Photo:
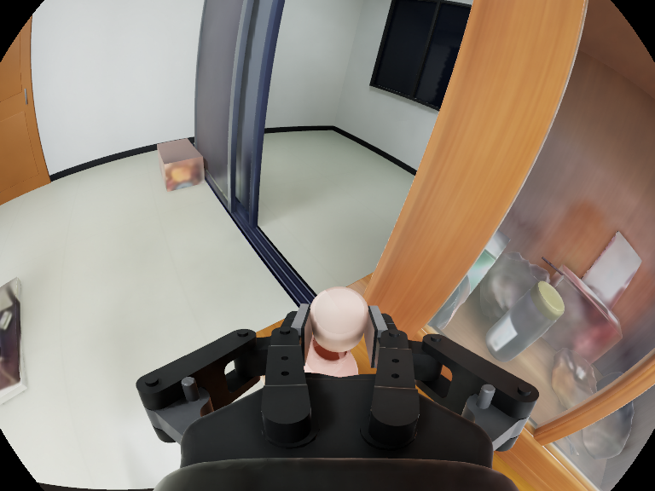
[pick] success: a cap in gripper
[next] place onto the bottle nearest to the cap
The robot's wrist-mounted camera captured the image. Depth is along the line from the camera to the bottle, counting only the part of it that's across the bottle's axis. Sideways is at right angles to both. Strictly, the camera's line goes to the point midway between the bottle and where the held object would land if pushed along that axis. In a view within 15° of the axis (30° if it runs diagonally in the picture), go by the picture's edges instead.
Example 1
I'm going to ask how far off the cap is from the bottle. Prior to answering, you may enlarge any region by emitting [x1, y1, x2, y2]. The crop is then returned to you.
[270, 300, 390, 420]
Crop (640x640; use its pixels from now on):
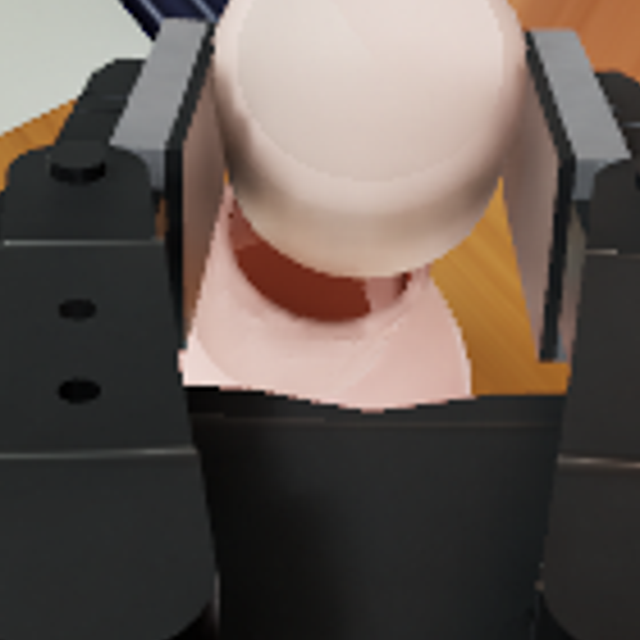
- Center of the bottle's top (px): x=325, y=234
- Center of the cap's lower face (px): x=363, y=146
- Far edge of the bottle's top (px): x=363, y=151
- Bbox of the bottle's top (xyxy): [213, 140, 433, 335]
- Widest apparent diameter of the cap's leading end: 278 px
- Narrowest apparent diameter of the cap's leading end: 254 px
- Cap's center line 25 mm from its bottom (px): x=369, y=65
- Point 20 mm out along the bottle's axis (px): x=359, y=161
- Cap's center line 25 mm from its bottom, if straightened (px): x=416, y=28
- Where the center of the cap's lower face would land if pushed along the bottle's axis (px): x=327, y=225
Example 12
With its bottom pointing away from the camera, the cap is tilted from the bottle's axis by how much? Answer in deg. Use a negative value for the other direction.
15
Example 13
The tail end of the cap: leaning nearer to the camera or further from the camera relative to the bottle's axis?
Nearer
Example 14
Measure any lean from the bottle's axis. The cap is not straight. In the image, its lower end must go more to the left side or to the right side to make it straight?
left
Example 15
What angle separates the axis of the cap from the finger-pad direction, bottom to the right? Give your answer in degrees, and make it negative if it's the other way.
0
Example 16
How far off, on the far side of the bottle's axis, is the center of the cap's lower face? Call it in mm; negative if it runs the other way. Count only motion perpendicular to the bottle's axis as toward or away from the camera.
1.5
